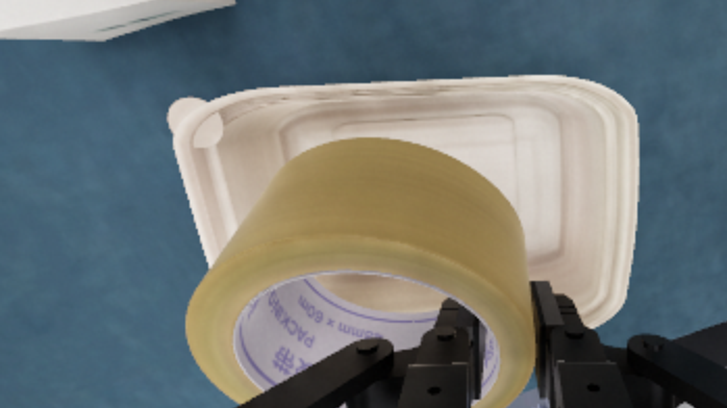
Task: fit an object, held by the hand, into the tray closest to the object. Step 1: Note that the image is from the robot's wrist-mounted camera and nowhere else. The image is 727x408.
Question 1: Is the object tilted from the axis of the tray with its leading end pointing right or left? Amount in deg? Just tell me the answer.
right, 2°
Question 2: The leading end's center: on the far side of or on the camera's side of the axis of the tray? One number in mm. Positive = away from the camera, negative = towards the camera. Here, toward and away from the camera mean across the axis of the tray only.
-0.9
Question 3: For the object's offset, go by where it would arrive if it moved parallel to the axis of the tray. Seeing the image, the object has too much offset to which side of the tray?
The left
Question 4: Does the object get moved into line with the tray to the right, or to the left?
right
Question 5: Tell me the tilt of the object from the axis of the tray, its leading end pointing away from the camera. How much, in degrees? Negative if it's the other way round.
-15
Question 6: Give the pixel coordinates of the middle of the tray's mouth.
(431, 234)
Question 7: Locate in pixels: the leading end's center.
(396, 249)
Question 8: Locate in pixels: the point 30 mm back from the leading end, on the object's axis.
(380, 310)
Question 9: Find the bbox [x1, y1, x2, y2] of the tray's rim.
[170, 76, 635, 370]
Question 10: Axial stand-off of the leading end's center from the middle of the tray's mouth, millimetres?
20.0 mm
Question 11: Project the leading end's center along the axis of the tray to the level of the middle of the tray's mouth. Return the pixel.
(401, 228)
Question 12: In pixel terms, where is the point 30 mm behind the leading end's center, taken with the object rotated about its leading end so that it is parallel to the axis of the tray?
(386, 292)
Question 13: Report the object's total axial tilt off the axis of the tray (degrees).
16°
